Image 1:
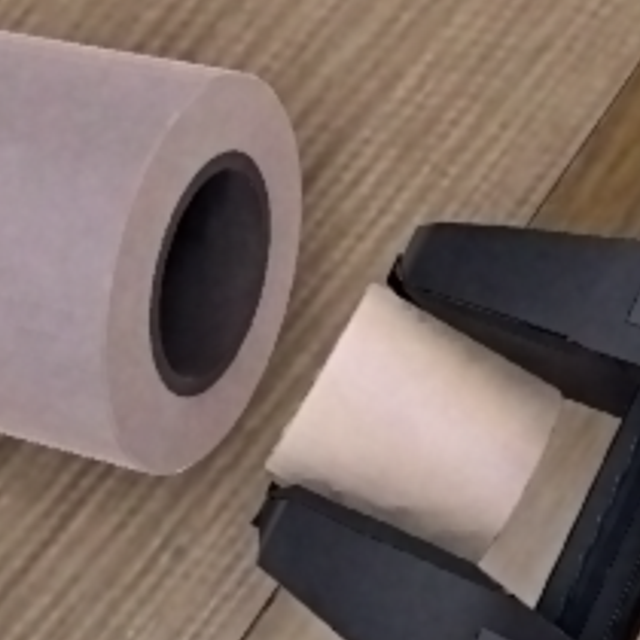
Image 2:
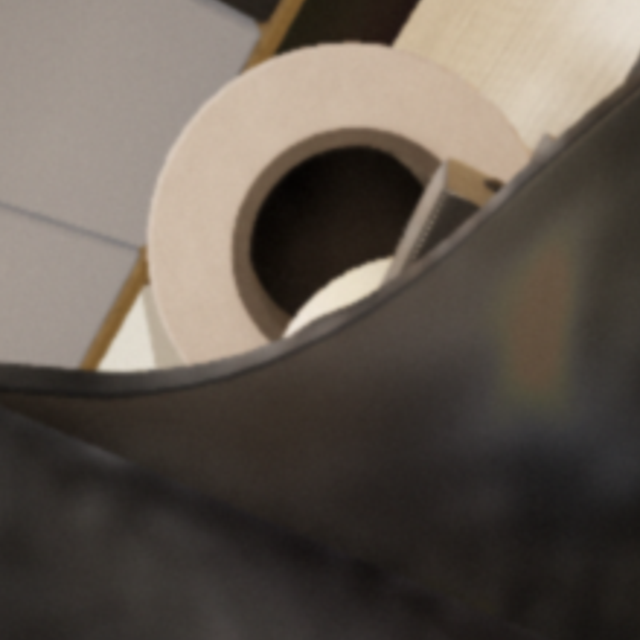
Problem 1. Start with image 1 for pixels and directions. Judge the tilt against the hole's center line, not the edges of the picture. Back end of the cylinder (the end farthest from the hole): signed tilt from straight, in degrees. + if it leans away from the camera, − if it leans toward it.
22°

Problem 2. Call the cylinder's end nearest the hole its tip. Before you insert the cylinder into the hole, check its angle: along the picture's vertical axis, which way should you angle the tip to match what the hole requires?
Down

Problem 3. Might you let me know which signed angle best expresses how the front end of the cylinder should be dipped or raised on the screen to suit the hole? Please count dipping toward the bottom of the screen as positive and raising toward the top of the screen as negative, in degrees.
+17°

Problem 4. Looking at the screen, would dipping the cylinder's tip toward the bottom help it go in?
Yes

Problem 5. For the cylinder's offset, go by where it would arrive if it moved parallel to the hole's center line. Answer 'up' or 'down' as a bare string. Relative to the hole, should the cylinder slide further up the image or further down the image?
up
